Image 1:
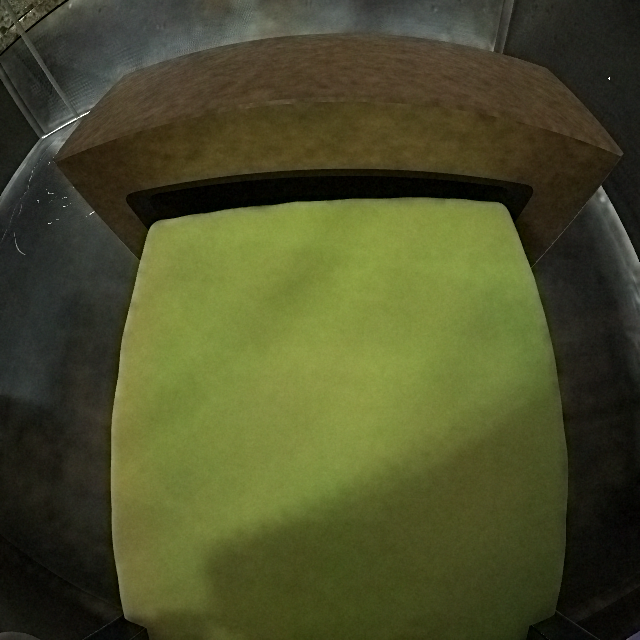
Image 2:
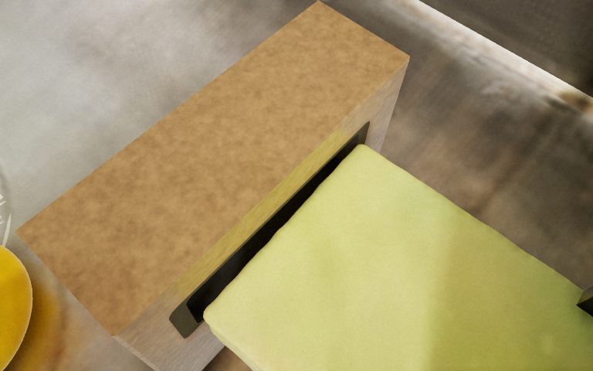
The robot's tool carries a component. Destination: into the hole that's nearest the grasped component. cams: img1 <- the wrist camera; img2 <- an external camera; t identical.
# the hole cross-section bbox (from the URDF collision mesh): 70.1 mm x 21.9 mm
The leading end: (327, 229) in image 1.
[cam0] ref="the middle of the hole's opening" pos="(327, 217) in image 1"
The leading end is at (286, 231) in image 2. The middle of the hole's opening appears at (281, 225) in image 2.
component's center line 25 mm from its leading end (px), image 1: (332, 353)
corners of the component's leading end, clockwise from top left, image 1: (149, 217), (505, 197), (472, 254), (190, 268)
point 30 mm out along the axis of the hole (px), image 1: (325, 368)
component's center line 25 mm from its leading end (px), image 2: (354, 285)
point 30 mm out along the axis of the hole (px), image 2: (362, 292)
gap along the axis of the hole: 2 mm
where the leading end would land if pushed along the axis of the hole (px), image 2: (281, 227)
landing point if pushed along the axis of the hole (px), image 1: (327, 222)
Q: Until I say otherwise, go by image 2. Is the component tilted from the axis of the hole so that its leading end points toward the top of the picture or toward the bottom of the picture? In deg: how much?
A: 2° down
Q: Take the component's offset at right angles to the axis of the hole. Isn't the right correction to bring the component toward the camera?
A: Yes
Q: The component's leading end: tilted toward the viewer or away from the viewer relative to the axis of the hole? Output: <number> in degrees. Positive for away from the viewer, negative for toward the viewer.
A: -1
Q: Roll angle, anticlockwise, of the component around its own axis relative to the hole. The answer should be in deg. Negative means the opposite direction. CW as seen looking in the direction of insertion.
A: 1
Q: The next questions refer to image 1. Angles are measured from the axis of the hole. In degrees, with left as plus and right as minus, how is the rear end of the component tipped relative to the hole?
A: -2°
